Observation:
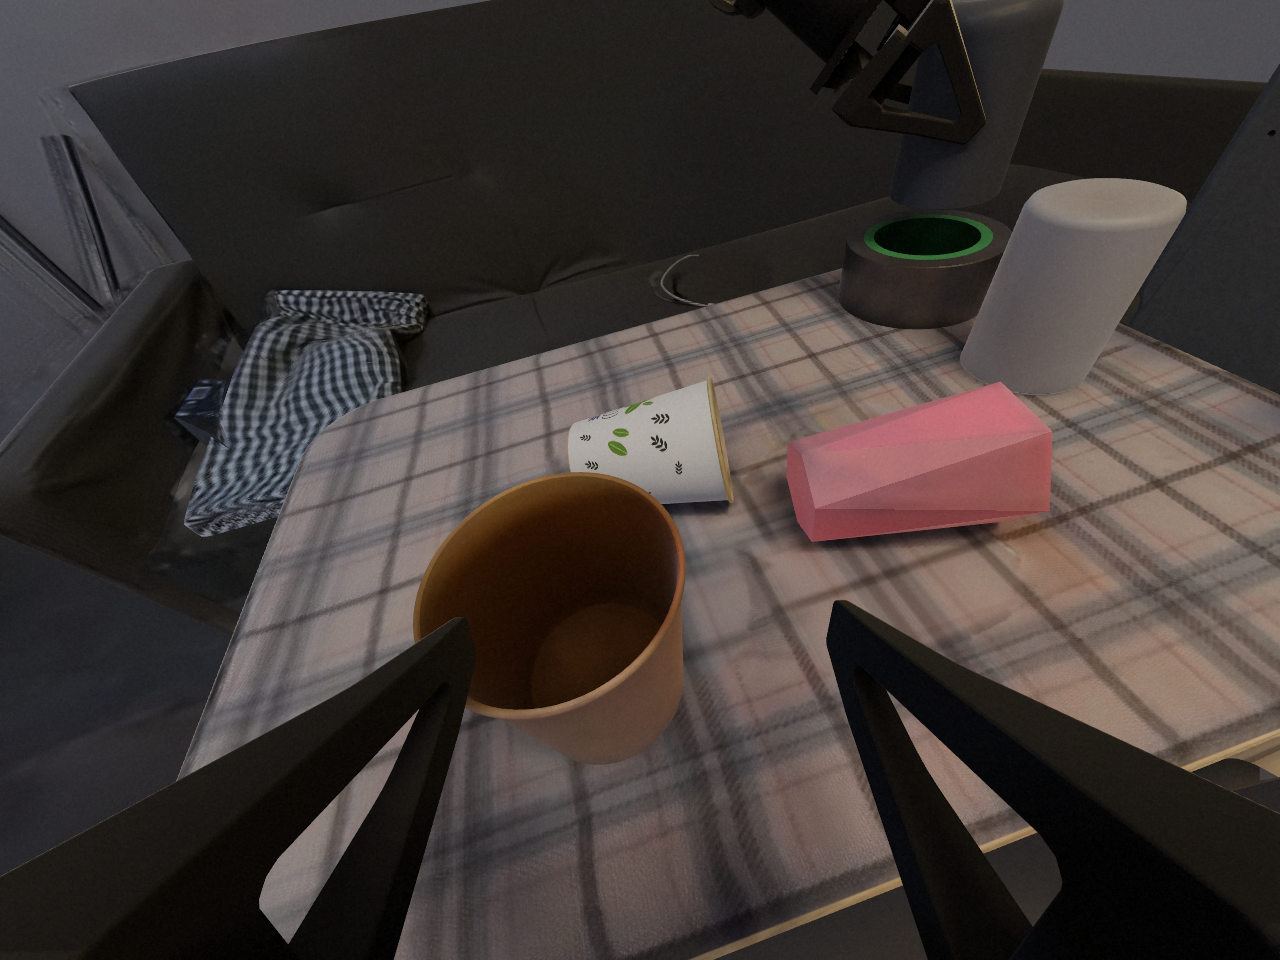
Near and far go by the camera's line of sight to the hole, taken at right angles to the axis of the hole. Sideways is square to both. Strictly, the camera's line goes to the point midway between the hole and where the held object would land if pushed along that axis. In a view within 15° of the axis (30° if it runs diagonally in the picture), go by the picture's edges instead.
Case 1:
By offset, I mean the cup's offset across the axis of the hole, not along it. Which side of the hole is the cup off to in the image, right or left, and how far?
Right, 3.1 mm
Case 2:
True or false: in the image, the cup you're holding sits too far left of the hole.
False
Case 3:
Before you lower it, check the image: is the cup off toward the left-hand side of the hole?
No
